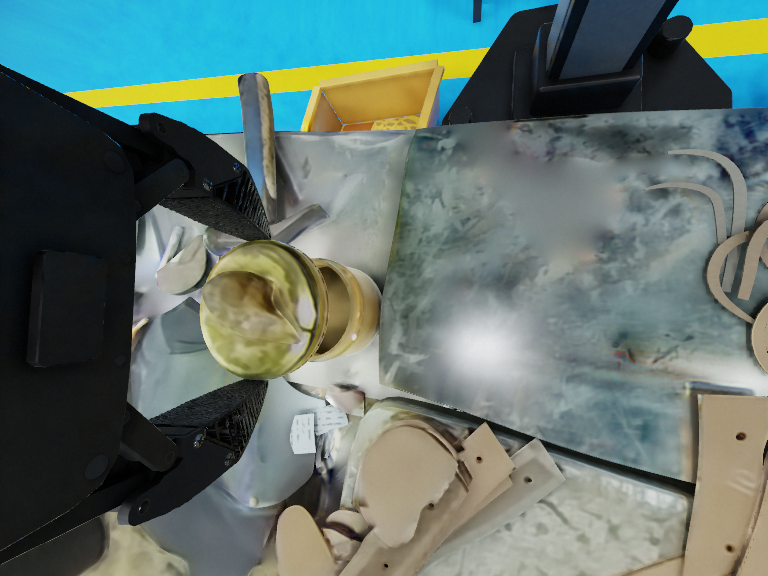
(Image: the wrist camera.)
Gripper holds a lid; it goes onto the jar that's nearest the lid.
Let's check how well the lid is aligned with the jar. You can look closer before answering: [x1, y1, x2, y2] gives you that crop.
[180, 210, 410, 440]
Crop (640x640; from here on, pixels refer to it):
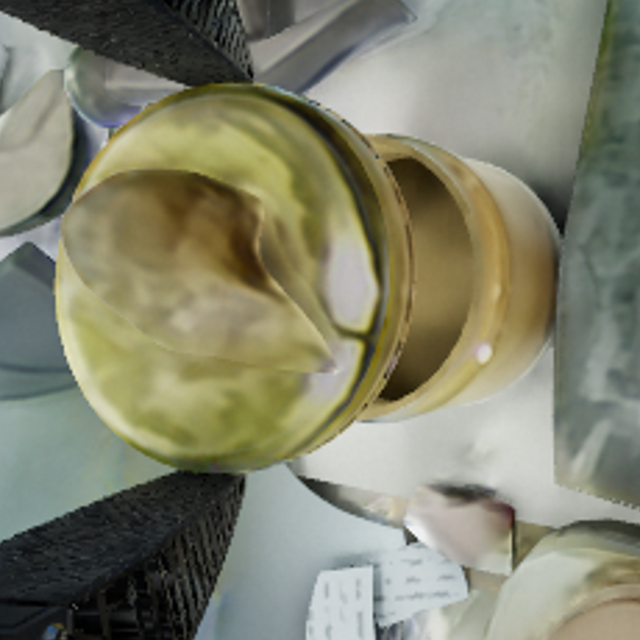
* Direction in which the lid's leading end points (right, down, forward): [0.25, 0.07, 0.96]
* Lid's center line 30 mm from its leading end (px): [141, 274]
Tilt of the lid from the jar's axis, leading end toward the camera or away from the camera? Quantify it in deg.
Away, 1.1 deg
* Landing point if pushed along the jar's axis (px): [347, 278]
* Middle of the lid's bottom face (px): [242, 275]
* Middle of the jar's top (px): [347, 274]
